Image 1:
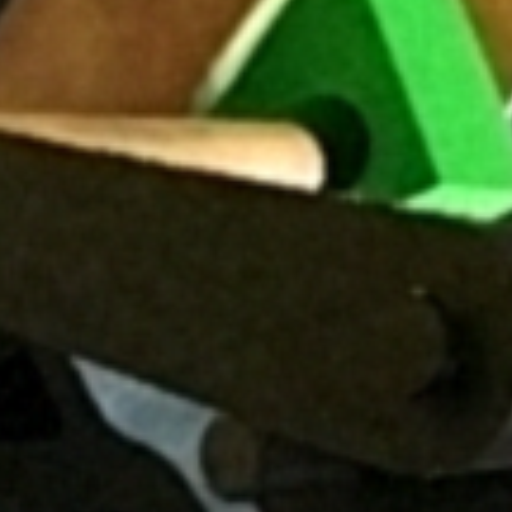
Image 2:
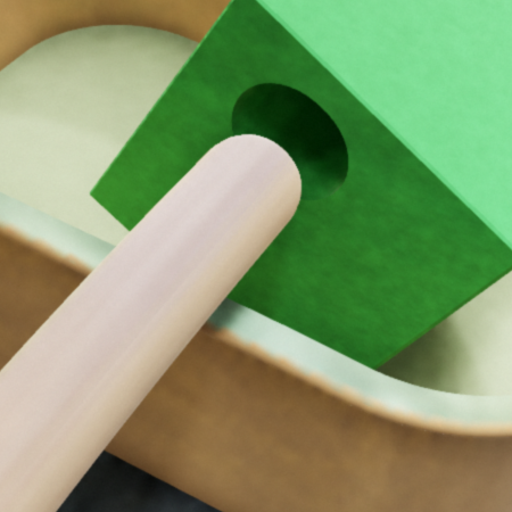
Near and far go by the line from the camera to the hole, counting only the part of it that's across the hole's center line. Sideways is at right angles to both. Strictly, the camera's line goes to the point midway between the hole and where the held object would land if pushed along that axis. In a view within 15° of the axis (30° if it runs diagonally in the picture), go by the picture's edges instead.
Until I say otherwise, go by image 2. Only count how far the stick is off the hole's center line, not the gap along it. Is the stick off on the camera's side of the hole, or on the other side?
the camera's side
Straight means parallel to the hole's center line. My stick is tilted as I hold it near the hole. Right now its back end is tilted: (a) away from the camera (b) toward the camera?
b
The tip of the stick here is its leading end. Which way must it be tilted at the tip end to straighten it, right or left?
right
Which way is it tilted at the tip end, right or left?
left
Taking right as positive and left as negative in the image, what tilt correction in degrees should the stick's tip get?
3°
